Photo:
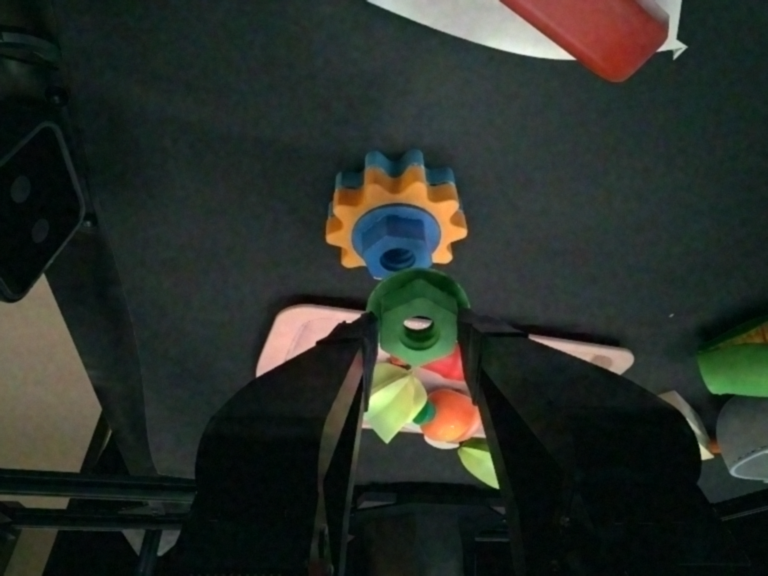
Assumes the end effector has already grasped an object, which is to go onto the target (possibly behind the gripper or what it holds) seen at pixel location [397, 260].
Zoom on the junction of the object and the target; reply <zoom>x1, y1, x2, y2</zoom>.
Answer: <zoom>330, 230, 500, 400</zoom>
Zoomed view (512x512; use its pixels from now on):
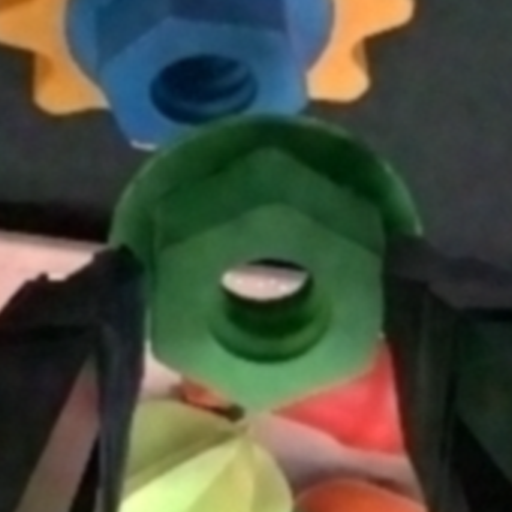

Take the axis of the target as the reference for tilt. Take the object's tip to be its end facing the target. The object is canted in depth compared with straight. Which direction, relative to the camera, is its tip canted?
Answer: Away from the camera

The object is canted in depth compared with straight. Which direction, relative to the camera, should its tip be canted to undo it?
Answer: Toward the camera

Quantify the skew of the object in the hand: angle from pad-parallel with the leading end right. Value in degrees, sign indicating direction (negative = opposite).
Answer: 1

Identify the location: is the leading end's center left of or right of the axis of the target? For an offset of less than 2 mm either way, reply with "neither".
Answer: Right

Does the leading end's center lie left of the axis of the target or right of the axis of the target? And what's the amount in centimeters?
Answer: 0.56 cm right

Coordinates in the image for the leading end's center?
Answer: (263, 248)

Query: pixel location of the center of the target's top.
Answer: (203, 92)

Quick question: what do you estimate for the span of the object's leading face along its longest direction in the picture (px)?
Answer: 310

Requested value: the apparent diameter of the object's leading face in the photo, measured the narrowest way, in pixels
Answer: 261

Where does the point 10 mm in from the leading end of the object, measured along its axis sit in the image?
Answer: (267, 299)

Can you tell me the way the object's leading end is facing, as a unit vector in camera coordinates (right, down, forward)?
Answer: [0.03, -0.49, 0.87]

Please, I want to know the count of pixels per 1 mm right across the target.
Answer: 8.2

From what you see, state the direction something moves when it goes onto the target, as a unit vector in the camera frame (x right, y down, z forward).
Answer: [-0.03, -0.79, 0.61]

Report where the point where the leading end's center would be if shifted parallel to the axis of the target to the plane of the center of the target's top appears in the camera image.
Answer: (249, 87)
